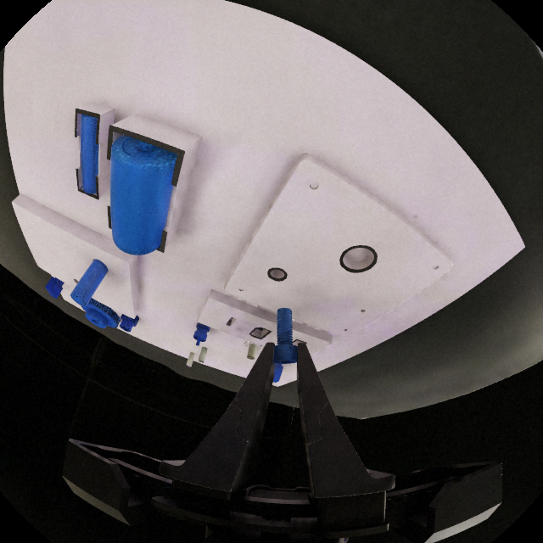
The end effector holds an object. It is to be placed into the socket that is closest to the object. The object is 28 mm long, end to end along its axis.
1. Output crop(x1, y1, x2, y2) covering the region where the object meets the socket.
crop(210, 220, 340, 350)
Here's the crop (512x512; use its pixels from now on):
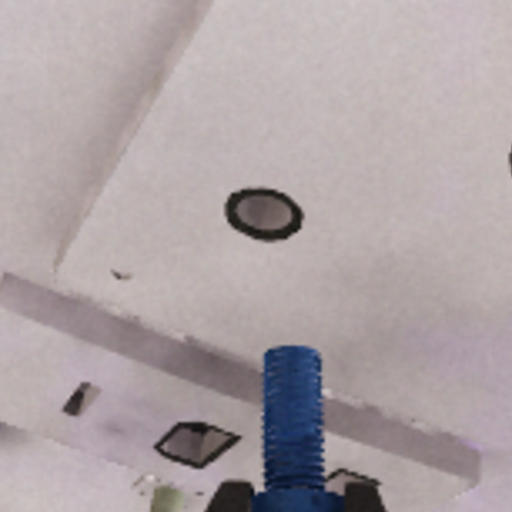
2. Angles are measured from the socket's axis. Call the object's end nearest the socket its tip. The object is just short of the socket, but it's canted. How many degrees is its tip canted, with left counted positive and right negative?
+9°
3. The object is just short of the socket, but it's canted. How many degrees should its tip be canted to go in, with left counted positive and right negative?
-9°
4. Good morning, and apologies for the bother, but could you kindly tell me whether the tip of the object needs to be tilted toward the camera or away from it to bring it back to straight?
Away
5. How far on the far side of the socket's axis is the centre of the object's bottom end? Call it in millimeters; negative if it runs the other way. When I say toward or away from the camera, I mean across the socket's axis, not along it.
-0.9
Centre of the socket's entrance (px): [264, 215]
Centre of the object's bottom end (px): [292, 356]
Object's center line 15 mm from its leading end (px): [294, 460]
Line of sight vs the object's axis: 69°
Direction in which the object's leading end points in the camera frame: [0.00, -0.86, 0.51]
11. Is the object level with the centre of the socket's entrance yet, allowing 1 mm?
No
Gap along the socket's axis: 25.2 mm
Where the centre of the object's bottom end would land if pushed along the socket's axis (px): [311, 218]
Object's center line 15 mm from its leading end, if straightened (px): [278, 452]
